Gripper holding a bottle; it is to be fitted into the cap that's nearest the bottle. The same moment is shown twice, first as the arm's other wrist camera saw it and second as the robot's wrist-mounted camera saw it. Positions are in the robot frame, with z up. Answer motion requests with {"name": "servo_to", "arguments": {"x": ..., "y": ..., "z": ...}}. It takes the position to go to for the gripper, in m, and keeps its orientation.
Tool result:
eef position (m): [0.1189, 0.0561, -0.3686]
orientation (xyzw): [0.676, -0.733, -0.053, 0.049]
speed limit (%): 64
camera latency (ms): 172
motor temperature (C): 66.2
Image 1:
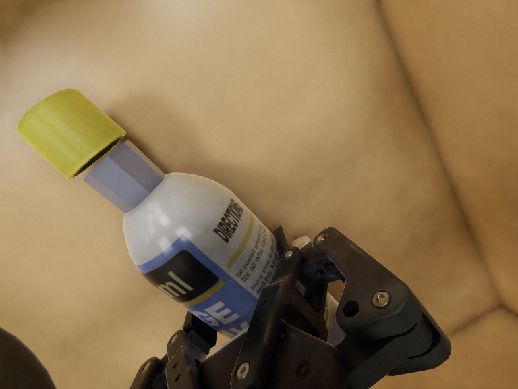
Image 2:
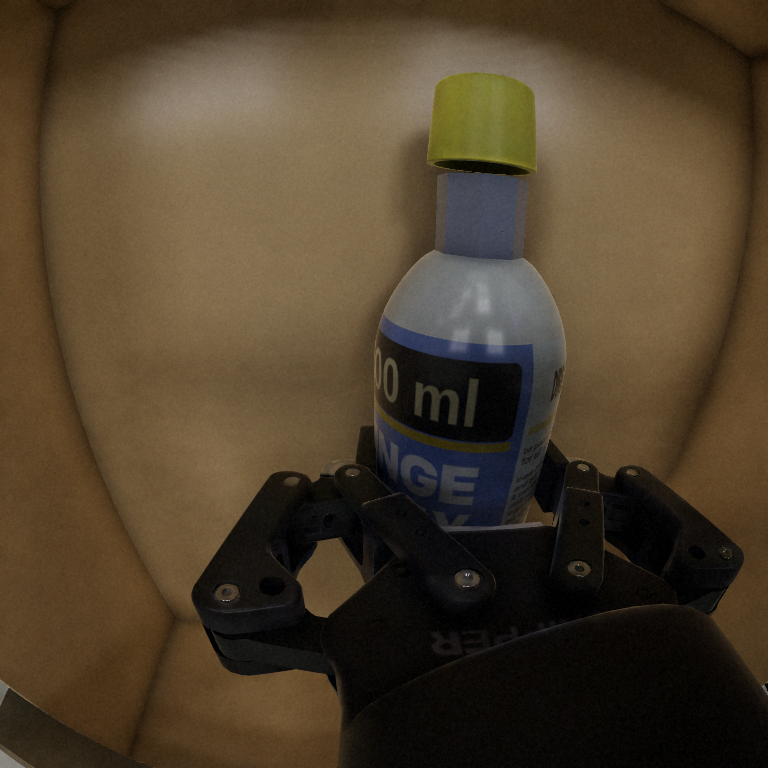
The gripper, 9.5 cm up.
{"name": "servo_to", "arguments": {"x": 0.1189, "y": 0.0561, "z": -0.2736}}
